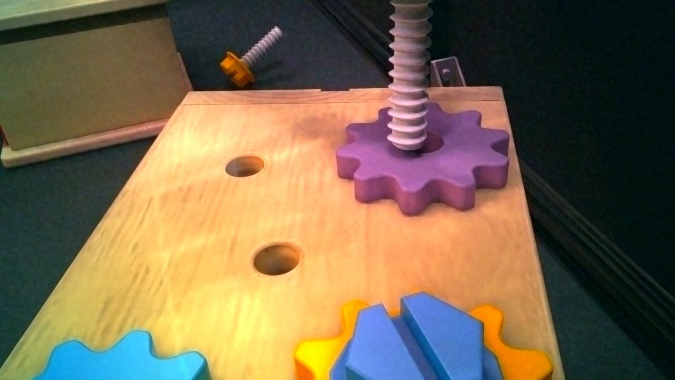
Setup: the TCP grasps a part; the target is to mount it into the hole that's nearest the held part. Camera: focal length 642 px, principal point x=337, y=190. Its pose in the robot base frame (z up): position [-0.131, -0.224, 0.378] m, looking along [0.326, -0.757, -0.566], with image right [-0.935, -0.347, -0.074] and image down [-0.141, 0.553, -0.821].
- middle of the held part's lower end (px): x=405, y=143
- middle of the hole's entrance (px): x=422, y=142
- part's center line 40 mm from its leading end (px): x=409, y=9
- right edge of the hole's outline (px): x=444, y=141
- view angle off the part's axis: 65°
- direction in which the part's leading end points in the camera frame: [0.02, 0.88, 0.48]
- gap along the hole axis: 2.9 mm
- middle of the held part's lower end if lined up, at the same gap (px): x=422, y=133
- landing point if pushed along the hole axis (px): x=405, y=151
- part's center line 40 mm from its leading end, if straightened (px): x=403, y=14
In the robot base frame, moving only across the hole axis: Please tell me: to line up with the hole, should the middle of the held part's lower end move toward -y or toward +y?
-y
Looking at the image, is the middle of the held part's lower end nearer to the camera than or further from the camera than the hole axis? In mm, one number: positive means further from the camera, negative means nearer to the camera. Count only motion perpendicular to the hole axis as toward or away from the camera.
-5.6
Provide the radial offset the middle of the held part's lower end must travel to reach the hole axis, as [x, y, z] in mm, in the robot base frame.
[-3.6, -6.8, 0.0]
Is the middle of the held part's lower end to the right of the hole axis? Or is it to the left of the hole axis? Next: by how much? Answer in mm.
left, 5.2 mm
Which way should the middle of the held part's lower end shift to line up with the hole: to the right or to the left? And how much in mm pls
right, 5.2 mm
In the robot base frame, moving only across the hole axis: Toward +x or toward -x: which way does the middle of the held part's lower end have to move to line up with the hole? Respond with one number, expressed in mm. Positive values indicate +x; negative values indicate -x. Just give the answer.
-3.6
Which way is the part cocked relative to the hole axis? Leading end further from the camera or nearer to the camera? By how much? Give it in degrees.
nearer, 6°
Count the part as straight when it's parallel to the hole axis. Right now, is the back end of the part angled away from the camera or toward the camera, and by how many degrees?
Away from the camera, 6 degrees
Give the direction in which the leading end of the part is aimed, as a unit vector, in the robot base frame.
[0.02, 0.11, -0.99]
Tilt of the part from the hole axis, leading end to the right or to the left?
left
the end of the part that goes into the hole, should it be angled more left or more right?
right
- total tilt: 7°
